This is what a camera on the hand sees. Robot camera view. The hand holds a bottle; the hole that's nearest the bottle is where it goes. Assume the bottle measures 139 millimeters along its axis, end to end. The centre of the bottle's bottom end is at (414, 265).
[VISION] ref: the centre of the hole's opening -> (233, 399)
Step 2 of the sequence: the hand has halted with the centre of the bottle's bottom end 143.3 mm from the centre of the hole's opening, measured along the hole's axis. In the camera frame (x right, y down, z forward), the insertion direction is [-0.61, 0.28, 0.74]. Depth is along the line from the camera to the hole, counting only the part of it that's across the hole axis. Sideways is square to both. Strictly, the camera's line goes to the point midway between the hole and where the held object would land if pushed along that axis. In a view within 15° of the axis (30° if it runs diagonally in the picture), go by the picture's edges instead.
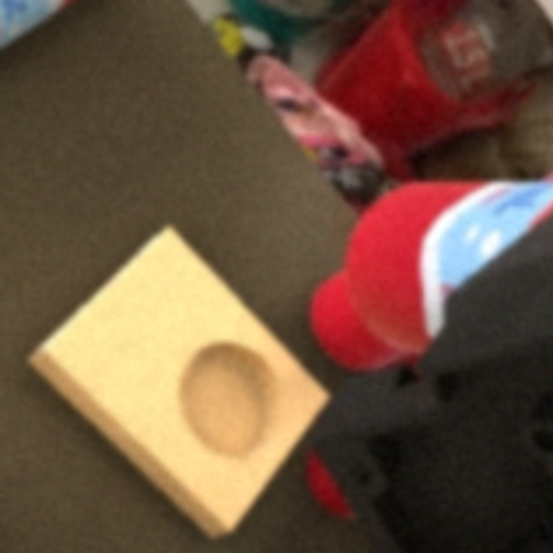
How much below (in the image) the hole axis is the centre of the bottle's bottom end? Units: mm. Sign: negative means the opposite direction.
-11.5

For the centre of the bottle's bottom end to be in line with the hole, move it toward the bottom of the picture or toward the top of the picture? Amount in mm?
Down, 11.5 mm

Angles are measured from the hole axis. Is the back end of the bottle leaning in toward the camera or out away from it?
toward

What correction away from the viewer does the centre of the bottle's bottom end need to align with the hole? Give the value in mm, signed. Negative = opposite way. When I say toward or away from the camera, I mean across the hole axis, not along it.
20.5

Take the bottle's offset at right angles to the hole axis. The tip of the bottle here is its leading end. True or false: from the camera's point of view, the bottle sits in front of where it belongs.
True

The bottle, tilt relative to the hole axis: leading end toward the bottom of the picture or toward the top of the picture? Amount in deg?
Up, 18°

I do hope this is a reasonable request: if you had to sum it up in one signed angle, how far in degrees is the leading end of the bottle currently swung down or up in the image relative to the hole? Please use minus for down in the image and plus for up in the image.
+18°
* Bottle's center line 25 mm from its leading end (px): (460, 272)
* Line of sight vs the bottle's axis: 29°
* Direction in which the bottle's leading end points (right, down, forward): [-0.45, -0.14, 0.88]
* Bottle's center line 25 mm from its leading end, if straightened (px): (474, 232)
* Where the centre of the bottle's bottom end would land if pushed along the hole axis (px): (179, 394)
